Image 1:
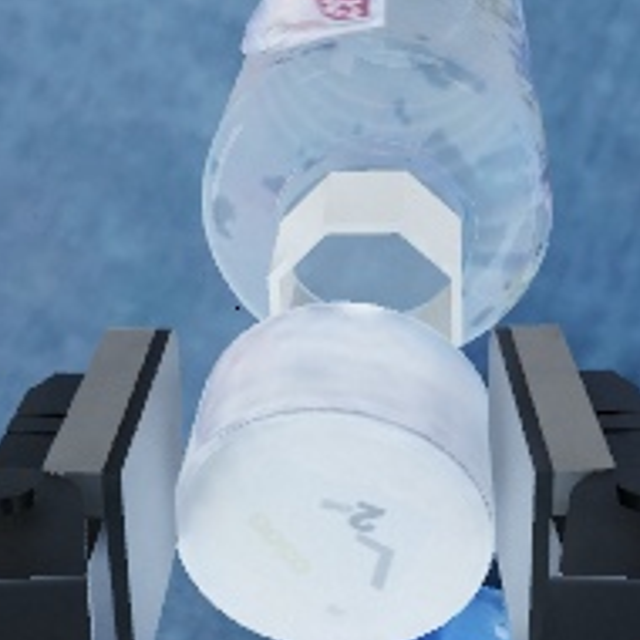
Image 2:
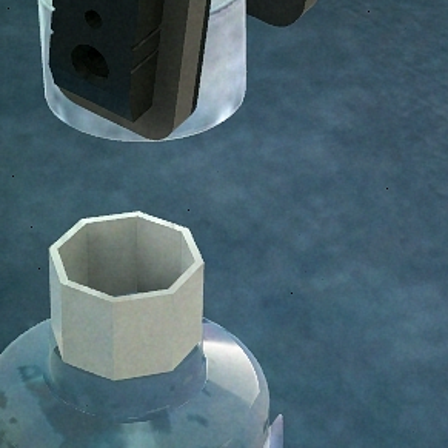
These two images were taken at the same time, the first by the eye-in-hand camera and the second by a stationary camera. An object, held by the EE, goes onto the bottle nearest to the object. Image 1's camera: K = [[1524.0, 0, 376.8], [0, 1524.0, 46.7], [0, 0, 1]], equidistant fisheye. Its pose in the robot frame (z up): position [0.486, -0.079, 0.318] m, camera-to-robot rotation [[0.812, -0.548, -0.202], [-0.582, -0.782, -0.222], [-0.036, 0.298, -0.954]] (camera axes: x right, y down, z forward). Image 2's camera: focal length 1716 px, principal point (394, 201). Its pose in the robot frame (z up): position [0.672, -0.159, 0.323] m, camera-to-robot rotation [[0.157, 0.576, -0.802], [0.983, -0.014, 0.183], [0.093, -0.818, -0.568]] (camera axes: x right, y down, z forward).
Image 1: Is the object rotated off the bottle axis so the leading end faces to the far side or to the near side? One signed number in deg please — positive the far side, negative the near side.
-4
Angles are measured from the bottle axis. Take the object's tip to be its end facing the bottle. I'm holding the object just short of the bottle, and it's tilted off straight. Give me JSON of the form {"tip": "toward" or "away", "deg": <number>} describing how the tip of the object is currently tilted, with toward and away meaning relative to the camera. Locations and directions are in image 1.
{"tip": "toward", "deg": 4}
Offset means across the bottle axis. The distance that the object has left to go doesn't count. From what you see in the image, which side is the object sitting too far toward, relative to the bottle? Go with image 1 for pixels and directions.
The left
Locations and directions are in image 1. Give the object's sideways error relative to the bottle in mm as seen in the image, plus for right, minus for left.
-1 mm
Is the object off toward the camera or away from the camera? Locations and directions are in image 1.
toward the camera
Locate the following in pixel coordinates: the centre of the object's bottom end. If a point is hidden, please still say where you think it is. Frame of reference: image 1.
(348, 421)
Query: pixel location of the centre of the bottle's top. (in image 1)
(364, 310)
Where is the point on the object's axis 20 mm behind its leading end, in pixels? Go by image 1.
(332, 534)
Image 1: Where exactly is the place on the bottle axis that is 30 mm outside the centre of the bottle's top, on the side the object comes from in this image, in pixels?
(353, 428)
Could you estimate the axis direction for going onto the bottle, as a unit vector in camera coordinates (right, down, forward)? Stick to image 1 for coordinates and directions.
[0.04, -0.30, 0.95]
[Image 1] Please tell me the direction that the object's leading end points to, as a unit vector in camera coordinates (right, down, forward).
[0.06, -0.37, 0.93]
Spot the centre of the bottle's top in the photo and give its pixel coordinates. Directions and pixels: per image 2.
(127, 254)
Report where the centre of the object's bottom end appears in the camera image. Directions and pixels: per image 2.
(146, 96)
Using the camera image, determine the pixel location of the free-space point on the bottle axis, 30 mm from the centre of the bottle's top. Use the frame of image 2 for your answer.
(127, 111)
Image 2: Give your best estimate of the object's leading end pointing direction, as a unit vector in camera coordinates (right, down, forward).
[-0.04, 0.85, 0.52]
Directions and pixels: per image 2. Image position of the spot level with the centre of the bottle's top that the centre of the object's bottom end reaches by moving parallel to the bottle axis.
(144, 259)
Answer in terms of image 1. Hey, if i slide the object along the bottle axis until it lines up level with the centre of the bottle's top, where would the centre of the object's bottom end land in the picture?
(361, 288)
